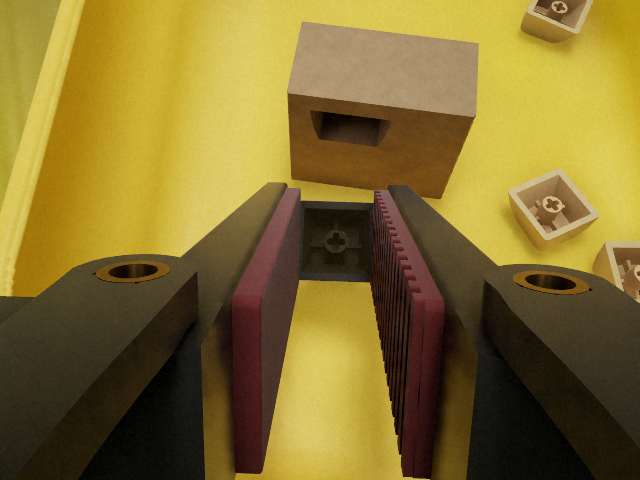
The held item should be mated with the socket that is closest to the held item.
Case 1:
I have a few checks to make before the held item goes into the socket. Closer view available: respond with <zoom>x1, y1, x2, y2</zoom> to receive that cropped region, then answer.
<zoom>200, 30, 500, 330</zoom>
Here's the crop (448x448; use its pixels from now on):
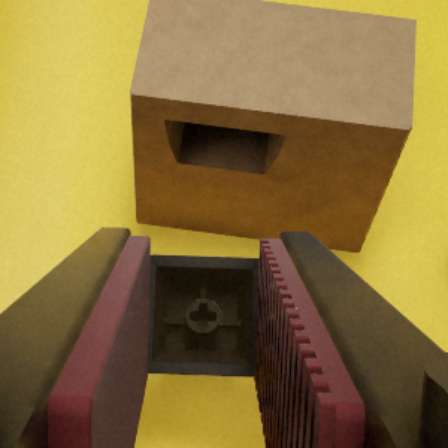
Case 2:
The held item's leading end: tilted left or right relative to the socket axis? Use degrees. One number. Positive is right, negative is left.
-7
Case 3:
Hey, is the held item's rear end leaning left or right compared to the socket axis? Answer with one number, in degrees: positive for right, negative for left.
7
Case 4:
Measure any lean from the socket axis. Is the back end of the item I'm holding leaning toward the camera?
No.
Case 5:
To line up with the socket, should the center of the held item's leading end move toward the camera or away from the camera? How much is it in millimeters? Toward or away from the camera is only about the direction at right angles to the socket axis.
toward, 0.2 mm
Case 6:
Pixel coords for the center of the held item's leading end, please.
[204, 263]
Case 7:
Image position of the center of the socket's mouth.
[223, 148]
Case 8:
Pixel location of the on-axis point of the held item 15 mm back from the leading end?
[201, 359]
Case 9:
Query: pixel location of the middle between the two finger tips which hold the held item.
[202, 311]
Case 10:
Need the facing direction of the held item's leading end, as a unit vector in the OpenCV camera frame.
[0.03, -0.97, 0.24]
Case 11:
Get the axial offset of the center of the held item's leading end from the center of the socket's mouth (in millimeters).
21.9 mm
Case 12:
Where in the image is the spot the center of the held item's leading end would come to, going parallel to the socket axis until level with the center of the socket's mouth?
[221, 149]
